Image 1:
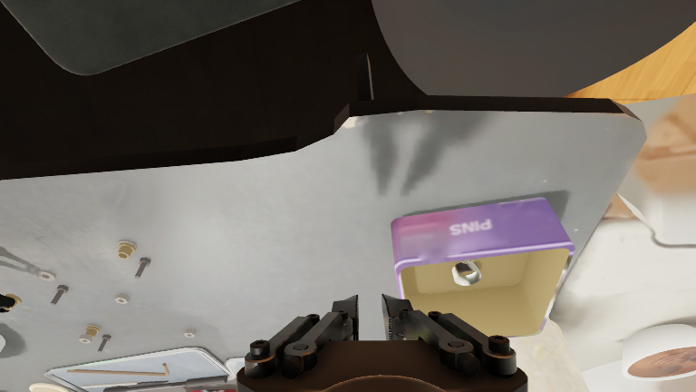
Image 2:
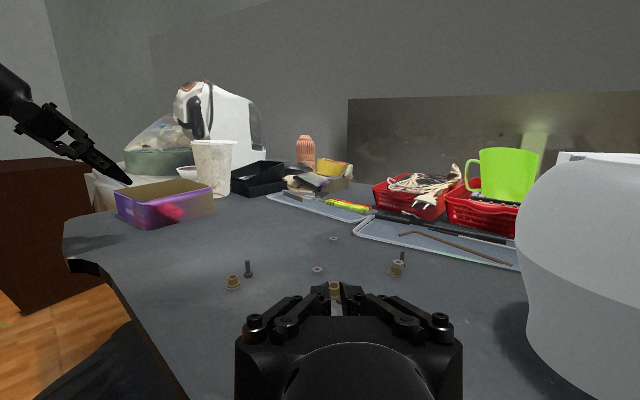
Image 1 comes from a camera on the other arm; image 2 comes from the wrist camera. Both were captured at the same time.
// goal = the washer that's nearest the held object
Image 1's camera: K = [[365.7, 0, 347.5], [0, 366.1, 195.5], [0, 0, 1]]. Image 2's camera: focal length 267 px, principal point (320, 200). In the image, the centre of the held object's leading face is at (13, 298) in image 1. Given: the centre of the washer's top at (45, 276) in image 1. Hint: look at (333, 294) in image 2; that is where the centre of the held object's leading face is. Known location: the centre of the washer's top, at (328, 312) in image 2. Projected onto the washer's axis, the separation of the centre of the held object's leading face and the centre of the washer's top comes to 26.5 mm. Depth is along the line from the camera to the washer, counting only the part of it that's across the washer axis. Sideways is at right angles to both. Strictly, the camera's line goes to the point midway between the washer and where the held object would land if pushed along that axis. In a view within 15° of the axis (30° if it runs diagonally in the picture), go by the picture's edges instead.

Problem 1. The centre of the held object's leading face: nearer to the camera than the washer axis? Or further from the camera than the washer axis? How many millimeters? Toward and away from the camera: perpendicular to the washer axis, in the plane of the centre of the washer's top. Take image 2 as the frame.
10.1 mm nearer

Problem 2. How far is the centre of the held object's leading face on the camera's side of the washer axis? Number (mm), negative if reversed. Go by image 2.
10.1

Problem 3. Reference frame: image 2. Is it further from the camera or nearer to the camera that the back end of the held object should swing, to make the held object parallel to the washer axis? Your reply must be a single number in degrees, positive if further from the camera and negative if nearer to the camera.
8

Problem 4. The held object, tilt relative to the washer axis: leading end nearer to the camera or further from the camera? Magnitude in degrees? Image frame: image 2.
8° further

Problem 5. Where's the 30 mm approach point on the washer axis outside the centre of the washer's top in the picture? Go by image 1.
(25, 304)

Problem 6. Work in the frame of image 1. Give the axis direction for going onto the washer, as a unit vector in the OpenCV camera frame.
[0.00, -0.68, 0.73]

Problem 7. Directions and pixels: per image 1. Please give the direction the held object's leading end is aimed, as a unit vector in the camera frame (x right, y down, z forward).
[0.09, -0.60, 0.80]

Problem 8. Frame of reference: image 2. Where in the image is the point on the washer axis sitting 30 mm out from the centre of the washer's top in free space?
(328, 283)

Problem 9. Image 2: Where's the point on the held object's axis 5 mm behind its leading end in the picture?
(333, 289)

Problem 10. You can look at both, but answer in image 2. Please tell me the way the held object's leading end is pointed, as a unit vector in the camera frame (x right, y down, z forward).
[0.01, 0.92, 0.40]

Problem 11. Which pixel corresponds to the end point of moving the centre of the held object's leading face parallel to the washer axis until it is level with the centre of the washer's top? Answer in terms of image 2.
(333, 320)

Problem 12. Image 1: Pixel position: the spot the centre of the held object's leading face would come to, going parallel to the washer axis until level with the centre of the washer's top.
(32, 274)

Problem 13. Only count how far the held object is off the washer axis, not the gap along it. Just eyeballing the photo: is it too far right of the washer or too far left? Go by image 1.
It's too far left.
